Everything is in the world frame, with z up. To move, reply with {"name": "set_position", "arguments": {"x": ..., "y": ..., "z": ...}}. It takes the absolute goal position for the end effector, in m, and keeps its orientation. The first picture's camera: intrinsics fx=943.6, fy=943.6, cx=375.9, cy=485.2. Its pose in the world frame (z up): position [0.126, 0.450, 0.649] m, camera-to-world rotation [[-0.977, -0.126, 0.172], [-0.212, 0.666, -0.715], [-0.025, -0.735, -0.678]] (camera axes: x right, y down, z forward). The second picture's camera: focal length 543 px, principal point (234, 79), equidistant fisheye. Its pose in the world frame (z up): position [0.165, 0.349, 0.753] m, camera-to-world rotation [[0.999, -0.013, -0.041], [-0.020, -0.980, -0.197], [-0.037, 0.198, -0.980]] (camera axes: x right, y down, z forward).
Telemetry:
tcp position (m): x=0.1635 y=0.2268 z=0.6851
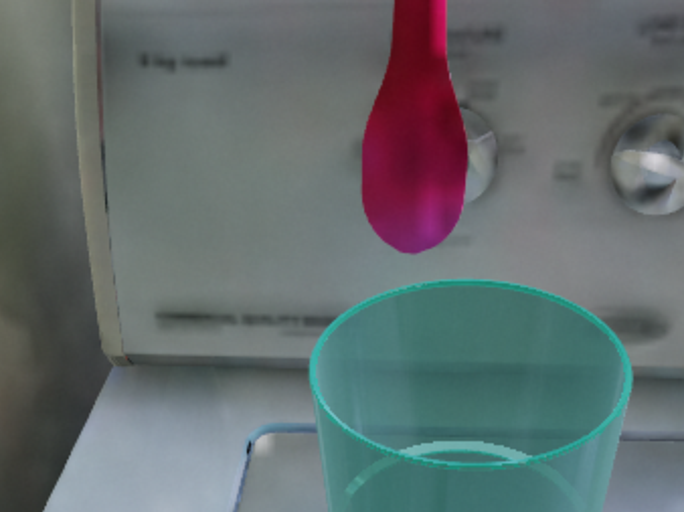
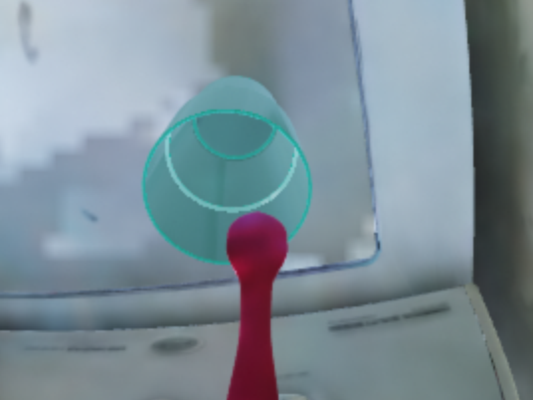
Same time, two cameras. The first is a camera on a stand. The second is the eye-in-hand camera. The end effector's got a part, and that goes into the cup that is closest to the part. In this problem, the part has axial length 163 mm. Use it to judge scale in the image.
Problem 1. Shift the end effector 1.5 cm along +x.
{"name": "set_position", "arguments": {"x": 0.1785, "y": 0.2268, "z": 0.6851}}

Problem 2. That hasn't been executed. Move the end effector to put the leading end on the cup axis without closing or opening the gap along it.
{"name": "set_position", "arguments": {"x": 0.1477, "y": 0.2234, "z": 0.6851}}
